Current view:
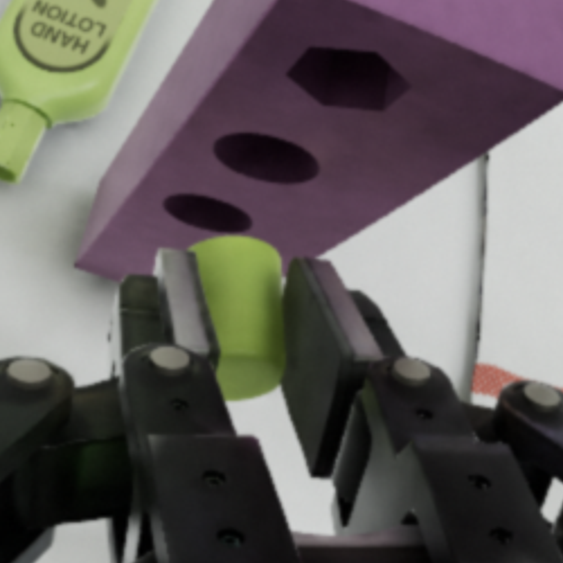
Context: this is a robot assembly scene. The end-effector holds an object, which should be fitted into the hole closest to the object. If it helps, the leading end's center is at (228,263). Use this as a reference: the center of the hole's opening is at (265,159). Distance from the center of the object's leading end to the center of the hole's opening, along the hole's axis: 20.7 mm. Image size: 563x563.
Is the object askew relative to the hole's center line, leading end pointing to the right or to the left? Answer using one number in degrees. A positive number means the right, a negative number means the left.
-15.0

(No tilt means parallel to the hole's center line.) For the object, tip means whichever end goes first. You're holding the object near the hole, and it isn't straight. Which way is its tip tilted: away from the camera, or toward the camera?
away

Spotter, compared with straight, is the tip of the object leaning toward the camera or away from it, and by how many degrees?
Away from the camera, 15.2°

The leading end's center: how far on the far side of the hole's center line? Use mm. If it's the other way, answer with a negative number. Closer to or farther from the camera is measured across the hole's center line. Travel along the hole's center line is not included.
+3.9

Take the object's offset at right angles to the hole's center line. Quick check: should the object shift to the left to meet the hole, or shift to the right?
It should shift to the right.

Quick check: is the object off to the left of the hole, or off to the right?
It's off to the left.

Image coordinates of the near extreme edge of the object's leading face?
(231,234)

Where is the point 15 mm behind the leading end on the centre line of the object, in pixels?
(233,335)

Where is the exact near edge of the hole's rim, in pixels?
(271,135)

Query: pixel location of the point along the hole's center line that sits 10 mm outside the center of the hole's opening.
(255,207)

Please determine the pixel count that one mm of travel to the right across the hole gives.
5.2

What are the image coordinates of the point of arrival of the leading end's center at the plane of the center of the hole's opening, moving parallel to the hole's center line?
(252,164)
